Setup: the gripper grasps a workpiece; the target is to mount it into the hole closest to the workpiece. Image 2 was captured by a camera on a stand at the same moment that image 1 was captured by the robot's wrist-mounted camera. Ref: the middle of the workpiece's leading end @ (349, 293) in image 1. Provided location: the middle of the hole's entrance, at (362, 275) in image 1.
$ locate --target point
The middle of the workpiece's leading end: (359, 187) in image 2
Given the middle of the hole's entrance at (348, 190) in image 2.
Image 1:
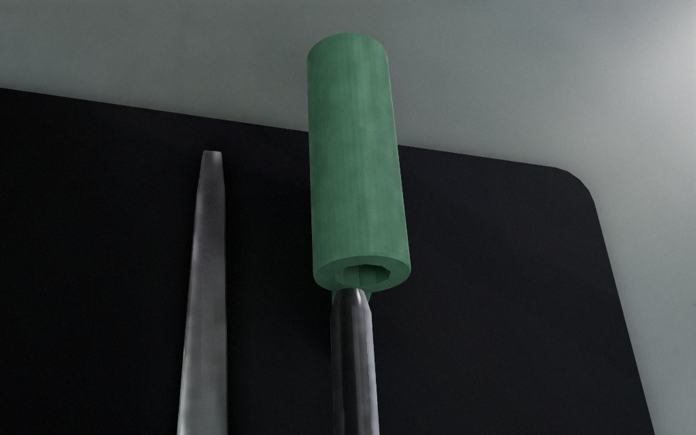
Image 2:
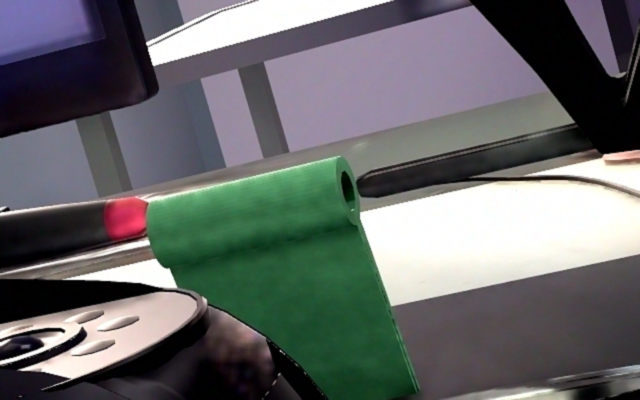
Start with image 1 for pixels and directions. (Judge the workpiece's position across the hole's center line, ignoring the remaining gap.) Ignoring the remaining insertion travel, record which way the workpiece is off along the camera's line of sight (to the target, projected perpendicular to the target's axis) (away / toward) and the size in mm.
Toward, 2.0 mm
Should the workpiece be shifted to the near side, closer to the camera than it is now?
No
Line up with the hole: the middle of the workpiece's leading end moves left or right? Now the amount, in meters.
0.0029 m right
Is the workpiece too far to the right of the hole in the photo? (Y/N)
N
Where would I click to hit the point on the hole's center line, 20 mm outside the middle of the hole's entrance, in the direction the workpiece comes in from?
(369, 371)
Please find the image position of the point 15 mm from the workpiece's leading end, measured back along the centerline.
(353, 367)
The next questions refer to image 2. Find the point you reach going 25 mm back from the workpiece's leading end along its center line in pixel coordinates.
(444, 167)
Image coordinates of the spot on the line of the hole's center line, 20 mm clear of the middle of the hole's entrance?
(415, 175)
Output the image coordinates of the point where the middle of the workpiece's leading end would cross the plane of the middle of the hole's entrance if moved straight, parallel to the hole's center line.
(344, 190)
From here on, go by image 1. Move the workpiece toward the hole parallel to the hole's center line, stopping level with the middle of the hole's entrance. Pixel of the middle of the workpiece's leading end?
(348, 272)
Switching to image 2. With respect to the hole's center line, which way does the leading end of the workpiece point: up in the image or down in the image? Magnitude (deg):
0.2° up
